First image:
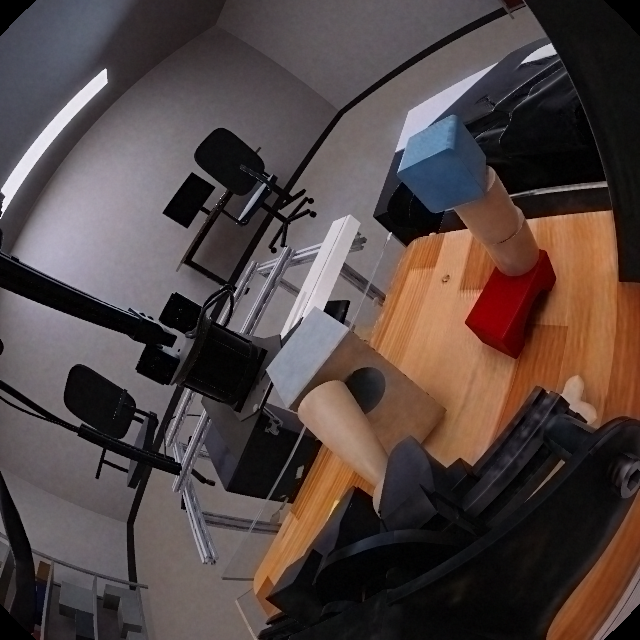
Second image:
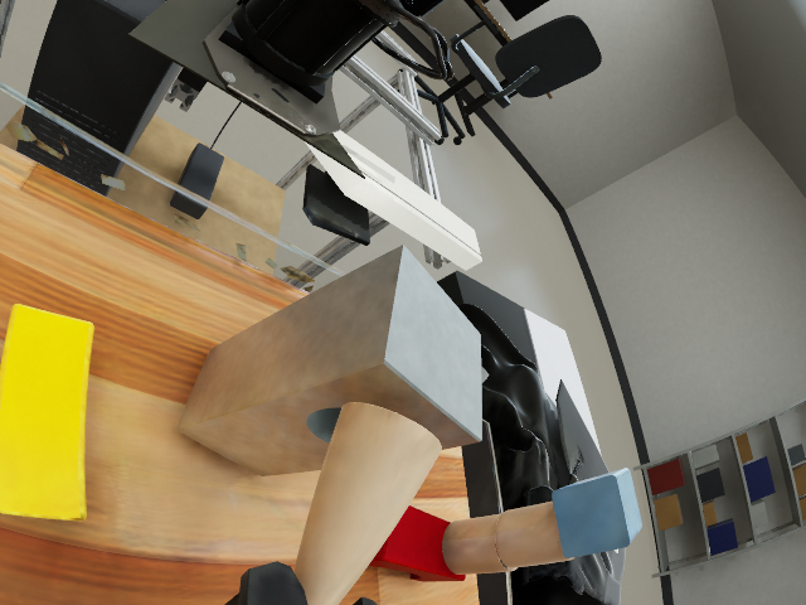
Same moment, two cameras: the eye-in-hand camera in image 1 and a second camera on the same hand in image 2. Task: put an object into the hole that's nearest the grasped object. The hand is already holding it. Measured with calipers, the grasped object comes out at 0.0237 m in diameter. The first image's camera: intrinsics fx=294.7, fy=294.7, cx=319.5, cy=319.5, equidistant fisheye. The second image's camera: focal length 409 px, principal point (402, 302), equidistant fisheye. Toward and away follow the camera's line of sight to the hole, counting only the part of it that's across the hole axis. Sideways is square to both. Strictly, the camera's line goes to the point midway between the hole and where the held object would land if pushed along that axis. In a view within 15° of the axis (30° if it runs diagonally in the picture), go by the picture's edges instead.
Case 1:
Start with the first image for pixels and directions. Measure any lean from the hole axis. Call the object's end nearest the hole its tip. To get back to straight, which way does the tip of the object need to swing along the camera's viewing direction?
Away from the camera
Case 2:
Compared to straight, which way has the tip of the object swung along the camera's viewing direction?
Toward the camera
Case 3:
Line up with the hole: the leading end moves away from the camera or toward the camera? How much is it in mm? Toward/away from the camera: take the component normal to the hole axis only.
19.1 mm away
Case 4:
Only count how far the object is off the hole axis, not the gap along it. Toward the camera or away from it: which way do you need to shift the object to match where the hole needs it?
Away
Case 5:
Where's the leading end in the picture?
(323, 402)
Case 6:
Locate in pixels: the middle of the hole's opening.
(361, 393)
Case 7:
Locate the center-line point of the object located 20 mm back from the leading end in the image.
(350, 437)
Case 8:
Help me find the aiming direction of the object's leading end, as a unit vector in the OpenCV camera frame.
[-0.51, -0.49, 0.70]
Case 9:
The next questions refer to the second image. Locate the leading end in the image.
(390, 430)
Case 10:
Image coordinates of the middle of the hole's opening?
(355, 432)
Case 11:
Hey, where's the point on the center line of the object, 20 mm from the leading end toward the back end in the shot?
(353, 512)
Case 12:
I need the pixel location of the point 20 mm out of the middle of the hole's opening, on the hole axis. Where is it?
(343, 500)
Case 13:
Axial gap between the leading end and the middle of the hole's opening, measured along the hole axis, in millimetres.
8.6 mm
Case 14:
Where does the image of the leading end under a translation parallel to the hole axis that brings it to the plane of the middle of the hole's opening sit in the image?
(395, 397)
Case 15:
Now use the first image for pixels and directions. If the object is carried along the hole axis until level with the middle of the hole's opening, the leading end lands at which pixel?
(315, 392)
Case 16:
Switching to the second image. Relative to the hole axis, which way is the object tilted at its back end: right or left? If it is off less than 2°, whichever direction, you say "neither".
left
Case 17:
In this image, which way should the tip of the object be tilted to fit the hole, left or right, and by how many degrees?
Left, 15 degrees
